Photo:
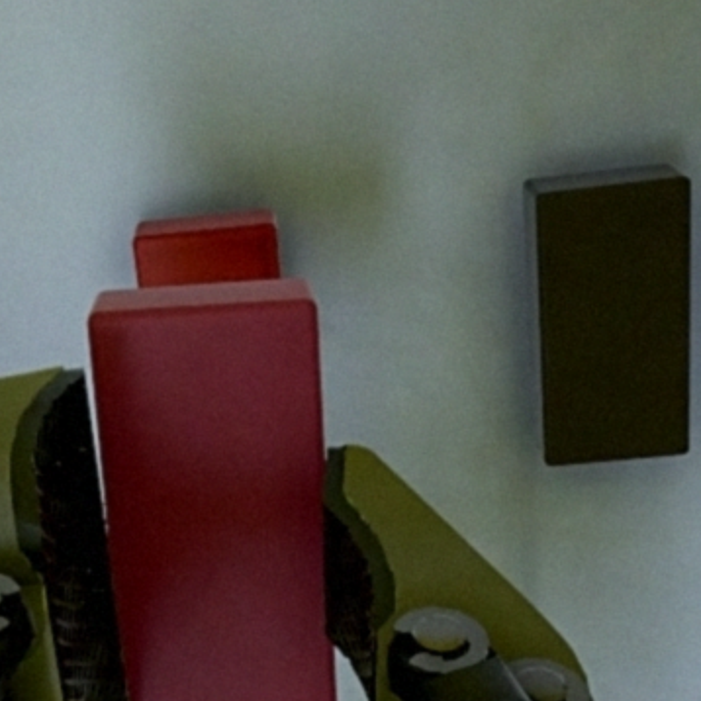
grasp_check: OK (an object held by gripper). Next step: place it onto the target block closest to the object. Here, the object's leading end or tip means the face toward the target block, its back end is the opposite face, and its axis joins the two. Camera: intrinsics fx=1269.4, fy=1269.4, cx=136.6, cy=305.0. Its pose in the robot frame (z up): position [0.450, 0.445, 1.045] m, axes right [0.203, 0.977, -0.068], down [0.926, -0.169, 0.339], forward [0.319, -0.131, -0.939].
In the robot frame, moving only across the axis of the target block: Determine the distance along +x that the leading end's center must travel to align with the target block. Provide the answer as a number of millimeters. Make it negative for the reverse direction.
16.4

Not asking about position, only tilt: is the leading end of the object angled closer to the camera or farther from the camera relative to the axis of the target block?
farther

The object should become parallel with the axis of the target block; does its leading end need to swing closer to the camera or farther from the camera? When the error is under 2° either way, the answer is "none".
closer

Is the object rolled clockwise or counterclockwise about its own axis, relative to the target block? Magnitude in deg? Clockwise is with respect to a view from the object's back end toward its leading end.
2° clockwise

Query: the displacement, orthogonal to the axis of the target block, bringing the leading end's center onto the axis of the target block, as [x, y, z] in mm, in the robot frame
[16.4, -3.5, 0.0]

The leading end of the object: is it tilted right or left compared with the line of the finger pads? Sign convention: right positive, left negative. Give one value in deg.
0

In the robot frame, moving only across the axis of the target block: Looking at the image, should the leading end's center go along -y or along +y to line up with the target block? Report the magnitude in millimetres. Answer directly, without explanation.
3.5 mm -y

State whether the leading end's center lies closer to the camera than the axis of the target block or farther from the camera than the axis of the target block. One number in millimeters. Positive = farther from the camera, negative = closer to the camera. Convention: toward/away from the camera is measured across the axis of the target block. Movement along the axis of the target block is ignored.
-16.7

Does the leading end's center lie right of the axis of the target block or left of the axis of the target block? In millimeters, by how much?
0.1 mm right

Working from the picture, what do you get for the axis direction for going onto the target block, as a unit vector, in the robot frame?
[0.00, 0.00, -1.00]
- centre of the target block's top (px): (218, 368)
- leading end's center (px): (216, 486)
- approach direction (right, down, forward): [0.07, -0.34, 0.94]
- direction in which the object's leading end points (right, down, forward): [0.06, -0.26, 0.96]
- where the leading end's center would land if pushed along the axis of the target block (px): (220, 292)
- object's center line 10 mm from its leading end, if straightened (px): (216, 522)
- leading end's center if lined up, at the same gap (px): (214, 589)
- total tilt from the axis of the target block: 5°
